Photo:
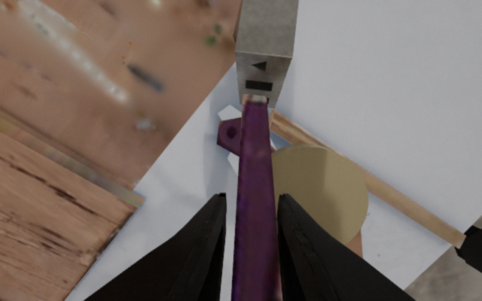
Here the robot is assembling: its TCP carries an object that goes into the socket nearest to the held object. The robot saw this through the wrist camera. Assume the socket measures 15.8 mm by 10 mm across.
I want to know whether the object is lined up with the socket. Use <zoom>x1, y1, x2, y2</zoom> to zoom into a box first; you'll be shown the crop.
<zoom>160, 70, 310, 220</zoom>
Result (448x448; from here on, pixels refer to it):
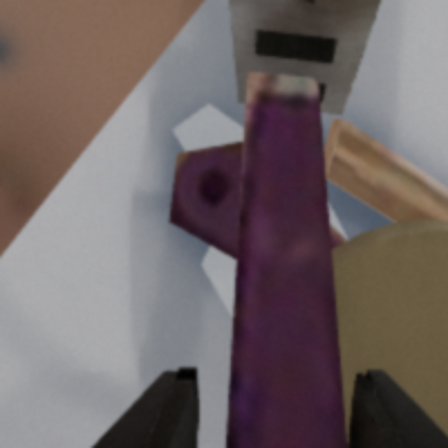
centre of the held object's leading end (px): (280, 87)
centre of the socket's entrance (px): (294, 47)
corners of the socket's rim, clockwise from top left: (254, 29), (338, 39), (332, 63), (254, 54)
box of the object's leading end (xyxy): [245, 71, 318, 102]
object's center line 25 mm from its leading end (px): (281, 199)
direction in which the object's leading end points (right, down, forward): [0.02, -0.92, 0.39]
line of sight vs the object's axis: 53 degrees
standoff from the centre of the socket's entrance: 6 mm
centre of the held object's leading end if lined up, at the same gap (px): (290, 77)
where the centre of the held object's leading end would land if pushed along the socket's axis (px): (284, 58)
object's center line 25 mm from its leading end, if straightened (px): (264, 208)
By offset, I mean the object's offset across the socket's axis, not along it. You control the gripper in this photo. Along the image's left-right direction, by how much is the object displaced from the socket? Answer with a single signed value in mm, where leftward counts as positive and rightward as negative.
+2 mm
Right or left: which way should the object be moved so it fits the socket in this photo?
right
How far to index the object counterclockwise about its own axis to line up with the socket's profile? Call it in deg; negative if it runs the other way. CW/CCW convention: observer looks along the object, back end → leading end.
3
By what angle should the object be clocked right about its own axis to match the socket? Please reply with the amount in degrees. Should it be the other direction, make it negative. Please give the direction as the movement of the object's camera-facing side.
-3
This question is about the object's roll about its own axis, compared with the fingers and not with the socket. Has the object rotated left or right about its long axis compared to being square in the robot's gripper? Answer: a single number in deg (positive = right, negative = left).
5
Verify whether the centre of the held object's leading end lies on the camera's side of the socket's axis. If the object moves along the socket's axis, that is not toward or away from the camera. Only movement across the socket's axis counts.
no
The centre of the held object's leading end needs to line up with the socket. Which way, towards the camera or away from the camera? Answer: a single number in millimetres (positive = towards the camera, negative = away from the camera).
5
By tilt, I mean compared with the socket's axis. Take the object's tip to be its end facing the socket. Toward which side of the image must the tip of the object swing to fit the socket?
Right
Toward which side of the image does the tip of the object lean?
Left
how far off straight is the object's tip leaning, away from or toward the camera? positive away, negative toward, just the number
+13°
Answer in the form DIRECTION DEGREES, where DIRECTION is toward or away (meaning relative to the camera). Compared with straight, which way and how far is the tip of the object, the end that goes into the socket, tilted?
away 13
